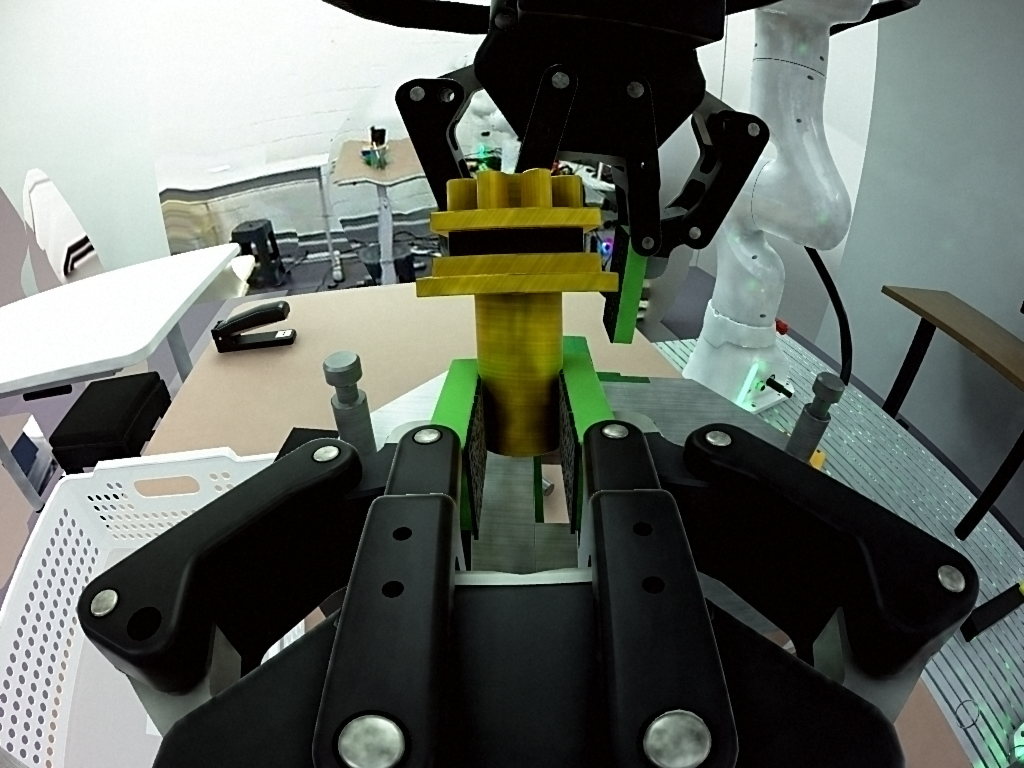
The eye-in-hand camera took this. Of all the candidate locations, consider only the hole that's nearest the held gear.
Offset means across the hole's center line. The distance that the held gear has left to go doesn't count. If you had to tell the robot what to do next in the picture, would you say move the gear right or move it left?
I'd say move it right.
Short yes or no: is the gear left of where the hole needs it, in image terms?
Yes
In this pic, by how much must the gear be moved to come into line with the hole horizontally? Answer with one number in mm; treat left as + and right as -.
-21.7 mm
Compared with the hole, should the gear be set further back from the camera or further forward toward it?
Further back
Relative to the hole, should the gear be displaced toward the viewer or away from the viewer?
Away from the viewer
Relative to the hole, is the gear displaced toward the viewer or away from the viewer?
Toward the viewer
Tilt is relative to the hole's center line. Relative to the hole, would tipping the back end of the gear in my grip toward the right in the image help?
Yes
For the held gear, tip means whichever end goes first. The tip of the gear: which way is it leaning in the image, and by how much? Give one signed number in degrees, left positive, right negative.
-7°
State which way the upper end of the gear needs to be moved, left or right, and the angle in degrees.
Right, 7 degrees
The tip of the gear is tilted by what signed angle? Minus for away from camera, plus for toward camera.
+18°
